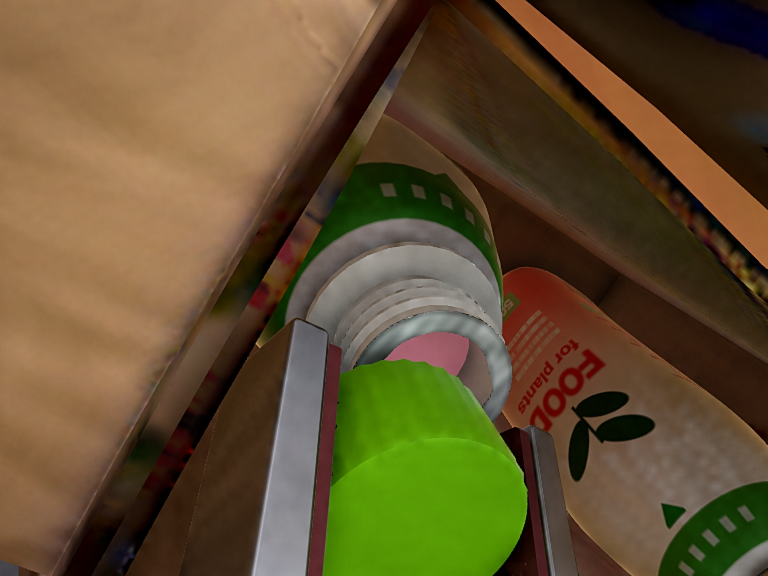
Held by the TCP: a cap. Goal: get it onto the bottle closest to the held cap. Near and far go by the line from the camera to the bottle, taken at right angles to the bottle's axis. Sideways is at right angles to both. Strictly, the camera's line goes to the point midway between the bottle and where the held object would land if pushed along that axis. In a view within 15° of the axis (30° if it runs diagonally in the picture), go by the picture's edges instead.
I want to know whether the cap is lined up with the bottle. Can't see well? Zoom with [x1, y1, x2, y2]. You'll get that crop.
[240, 166, 650, 576]
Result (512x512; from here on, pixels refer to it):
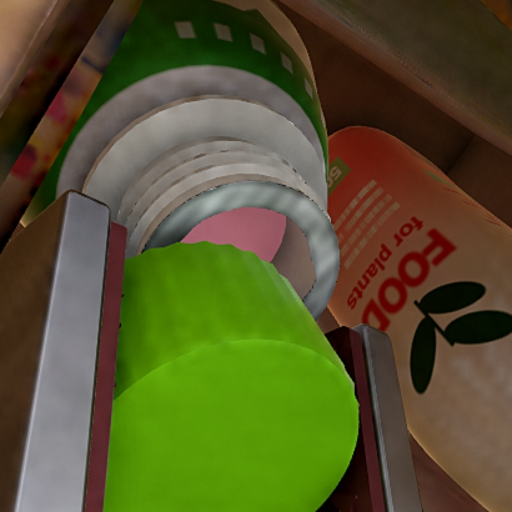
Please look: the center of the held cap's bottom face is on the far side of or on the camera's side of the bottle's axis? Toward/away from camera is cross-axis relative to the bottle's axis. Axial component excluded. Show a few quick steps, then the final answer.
Leading end at [176, 359], bottle at [239, 278]
Gap along the axis ≈ 3.4 mm
Pushed straight on, it lands at [169, 342]
Its miss has a component of 28.4 px away from the camera
Scale that way ≈ 6.9 px/mm
Offset = 28.4 / 6.9 = 4.1 mm
Final answer: far side
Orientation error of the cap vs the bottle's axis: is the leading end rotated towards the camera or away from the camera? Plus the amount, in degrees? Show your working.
Leading end at [176, 359]
10 mm back along its center line: [202, 420]
If it were straight, that would be at [197, 418]
The difference has a component of 4.2 px away from the camera
At about 7.32 px/mm, that's 4.2 / 7.32 = 0.6 mm
Its rear end leans asin(0.6 / 10) = 3° that way, so its leading end points towards the camera
Final answer: towards, 3°
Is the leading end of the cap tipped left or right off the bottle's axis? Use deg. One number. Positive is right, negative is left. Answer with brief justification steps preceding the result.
Leading end at [176, 359]
10 mm back along its center line: [202, 420]
If it were straight, that would be at [197, 418]
The difference has a component of 3.8 px right
At about 9.66 px/mm, that's 3.8 / 9.66 = 0.4 mm
Its rear end leans asin(0.4 / 10) = 2° that way, so its leading end points left
Final answer: -2
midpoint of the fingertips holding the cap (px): [198, 305]
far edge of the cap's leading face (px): [218, 446]
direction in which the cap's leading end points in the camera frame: [-0.28, -0.41, 0.87]
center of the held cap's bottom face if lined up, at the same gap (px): [248, 294]
